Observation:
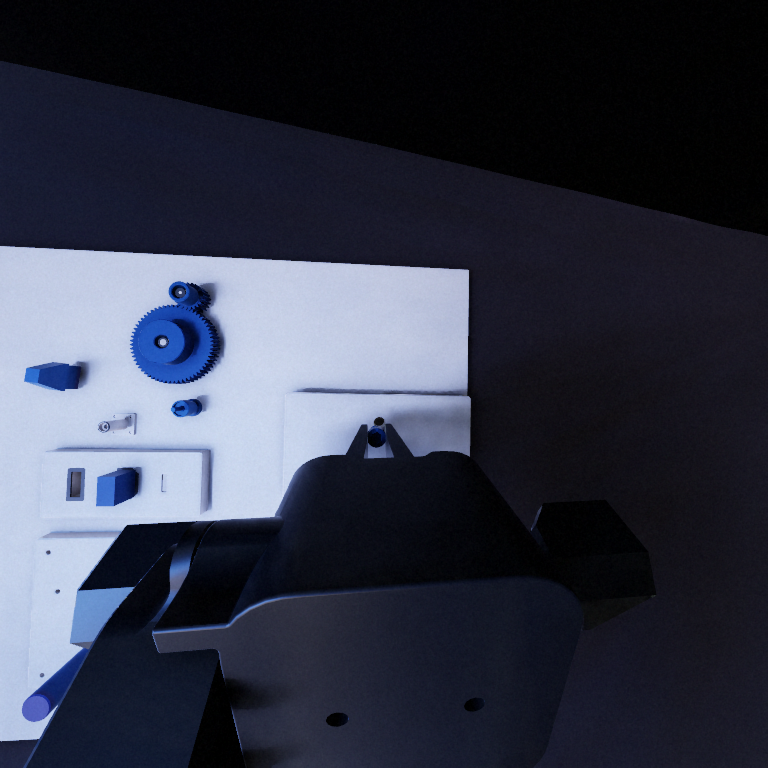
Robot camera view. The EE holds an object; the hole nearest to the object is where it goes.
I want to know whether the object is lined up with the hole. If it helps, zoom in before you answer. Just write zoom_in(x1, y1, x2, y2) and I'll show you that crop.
zoom_in(330, 370, 430, 470)
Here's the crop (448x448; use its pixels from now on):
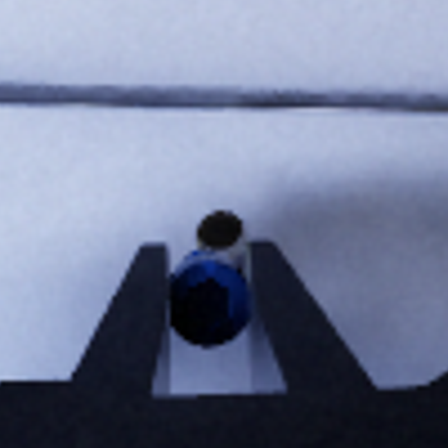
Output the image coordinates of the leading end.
(202, 271)
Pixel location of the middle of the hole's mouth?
(221, 236)
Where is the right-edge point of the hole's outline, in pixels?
(247, 236)
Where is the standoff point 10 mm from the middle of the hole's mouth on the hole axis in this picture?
(224, 244)
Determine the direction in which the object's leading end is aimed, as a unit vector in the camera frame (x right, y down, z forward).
[-0.07, 0.02, 1.00]
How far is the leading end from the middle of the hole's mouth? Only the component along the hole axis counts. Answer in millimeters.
Hard to tell when looking along the axis: probably 4 to 26 mm. A side view would settle it.
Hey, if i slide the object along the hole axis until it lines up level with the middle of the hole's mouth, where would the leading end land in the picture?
(200, 261)
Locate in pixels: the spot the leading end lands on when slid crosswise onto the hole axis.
(224, 245)
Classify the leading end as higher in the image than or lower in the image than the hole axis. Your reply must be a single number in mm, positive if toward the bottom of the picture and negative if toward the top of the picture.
4.5
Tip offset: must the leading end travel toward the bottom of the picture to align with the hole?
no
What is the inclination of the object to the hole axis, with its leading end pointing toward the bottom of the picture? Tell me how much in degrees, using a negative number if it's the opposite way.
0
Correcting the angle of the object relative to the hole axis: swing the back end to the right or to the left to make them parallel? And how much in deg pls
left, 1 degree
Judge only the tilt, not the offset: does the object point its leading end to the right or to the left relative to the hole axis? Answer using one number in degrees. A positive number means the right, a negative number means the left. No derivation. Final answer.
-1
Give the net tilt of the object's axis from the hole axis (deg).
1 degree
